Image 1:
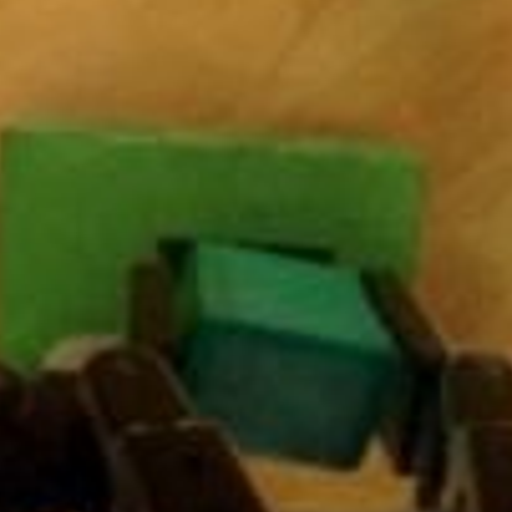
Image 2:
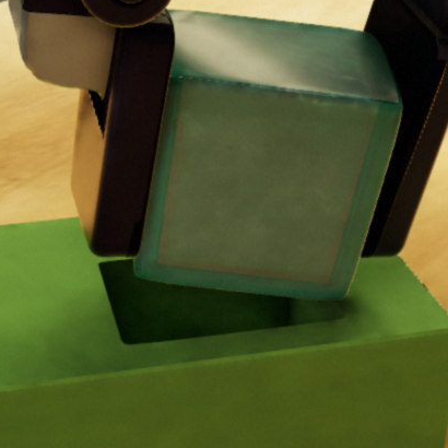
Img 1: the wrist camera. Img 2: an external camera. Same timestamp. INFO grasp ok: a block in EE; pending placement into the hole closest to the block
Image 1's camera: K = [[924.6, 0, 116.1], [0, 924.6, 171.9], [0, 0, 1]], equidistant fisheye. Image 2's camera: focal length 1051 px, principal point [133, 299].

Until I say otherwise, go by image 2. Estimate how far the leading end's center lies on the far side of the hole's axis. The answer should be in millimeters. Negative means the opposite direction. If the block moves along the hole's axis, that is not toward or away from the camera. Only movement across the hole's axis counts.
2.1
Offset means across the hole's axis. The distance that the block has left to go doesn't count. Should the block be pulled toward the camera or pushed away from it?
pulled
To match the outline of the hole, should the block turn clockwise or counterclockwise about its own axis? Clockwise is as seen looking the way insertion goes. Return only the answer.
counterclockwise
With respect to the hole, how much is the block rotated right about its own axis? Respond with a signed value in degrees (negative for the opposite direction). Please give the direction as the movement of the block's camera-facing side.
-10
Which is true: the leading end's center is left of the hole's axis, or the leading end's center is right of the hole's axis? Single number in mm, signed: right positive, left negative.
2.8
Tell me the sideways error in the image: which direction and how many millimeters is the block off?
Right, 2.8 mm
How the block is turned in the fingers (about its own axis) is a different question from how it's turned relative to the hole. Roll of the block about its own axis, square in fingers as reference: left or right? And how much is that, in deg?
11° left
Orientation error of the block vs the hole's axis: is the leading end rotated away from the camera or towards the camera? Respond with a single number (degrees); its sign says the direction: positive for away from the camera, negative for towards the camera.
7
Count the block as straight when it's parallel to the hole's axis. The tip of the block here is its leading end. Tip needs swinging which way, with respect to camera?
Toward the camera.
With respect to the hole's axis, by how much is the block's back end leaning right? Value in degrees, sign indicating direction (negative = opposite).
9
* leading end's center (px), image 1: [258, 312]
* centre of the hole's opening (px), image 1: [241, 308]
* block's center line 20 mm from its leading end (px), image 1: [272, 362]
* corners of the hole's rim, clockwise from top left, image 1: [156, 235], [336, 249], [321, 378], [147, 364]
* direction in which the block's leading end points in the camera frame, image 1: [0.02, -0.28, 0.96]
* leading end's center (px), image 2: [233, 246]
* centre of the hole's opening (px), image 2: [215, 289]
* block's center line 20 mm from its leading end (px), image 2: [257, 138]
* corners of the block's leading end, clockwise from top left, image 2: [132, 193], [322, 213], [345, 304], [132, 284]
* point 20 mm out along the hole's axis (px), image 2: [217, 176]
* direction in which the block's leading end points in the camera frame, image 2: [-0.12, 0.78, 0.62]
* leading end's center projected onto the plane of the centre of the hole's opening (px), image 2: [232, 282]
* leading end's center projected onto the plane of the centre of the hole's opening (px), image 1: [258, 303]
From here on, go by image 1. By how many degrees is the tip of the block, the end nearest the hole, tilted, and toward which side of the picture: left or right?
6° to the left
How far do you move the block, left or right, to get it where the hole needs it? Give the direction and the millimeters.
3.4 mm left
